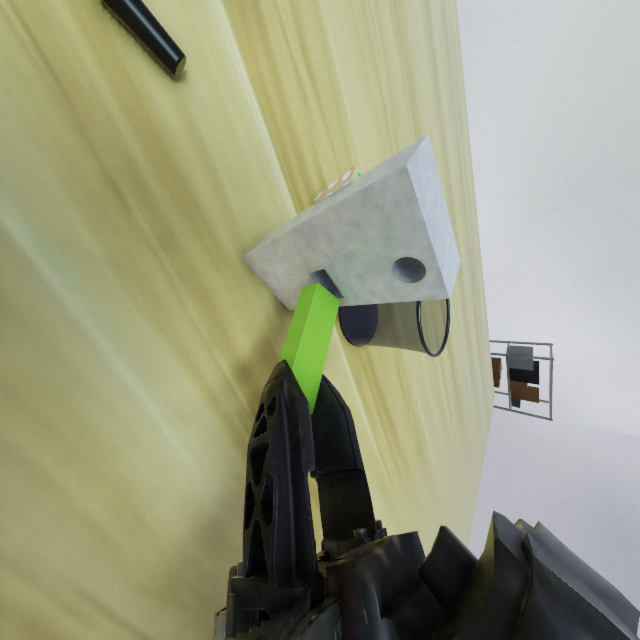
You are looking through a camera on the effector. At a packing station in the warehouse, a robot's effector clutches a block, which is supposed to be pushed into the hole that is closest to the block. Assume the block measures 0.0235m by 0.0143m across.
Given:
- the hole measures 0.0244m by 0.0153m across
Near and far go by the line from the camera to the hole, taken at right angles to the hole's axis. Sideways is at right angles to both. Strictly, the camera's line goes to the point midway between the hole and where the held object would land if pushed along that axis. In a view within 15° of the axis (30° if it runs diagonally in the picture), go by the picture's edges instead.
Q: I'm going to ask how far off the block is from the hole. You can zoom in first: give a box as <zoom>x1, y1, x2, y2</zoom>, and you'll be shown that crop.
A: <zoom>180, 210, 370, 400</zoom>
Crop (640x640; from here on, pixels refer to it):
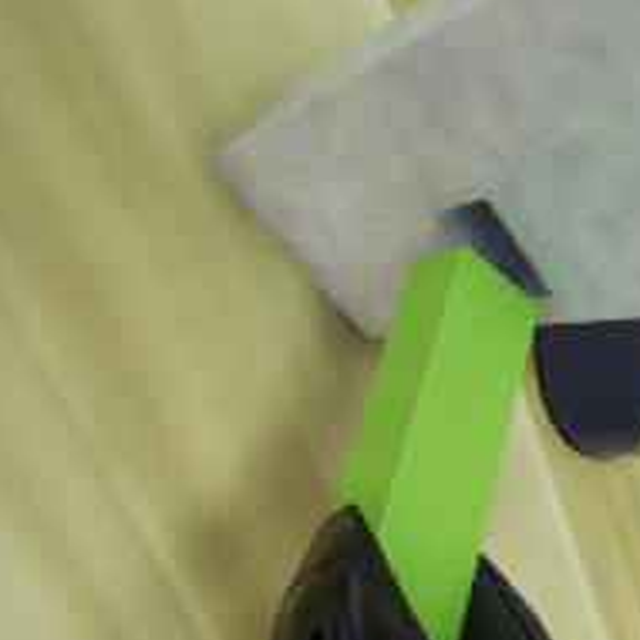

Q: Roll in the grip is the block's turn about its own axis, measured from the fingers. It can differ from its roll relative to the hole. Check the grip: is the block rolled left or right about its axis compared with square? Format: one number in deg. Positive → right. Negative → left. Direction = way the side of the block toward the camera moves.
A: 1

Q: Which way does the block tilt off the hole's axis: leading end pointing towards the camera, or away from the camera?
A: Towards

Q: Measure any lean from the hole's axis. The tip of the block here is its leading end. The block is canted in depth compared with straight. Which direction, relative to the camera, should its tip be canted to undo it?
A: Away from the camera

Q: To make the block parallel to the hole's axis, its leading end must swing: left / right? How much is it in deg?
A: 17° right

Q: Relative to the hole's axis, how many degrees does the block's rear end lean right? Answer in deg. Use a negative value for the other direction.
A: 17

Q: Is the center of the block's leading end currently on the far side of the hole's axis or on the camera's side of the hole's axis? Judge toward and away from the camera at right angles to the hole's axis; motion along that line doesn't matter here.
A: Far side

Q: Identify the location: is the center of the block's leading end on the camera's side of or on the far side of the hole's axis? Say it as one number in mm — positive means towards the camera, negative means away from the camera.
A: -4.4

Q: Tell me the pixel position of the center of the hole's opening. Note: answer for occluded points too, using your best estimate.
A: (492, 254)

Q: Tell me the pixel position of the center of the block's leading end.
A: (477, 281)

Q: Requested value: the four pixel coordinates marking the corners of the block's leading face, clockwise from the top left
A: (412, 256), (465, 242), (540, 305), (487, 313)

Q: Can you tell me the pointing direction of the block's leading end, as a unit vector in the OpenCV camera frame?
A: [0.24, -0.91, 0.35]

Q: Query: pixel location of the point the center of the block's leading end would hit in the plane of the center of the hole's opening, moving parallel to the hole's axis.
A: (487, 267)
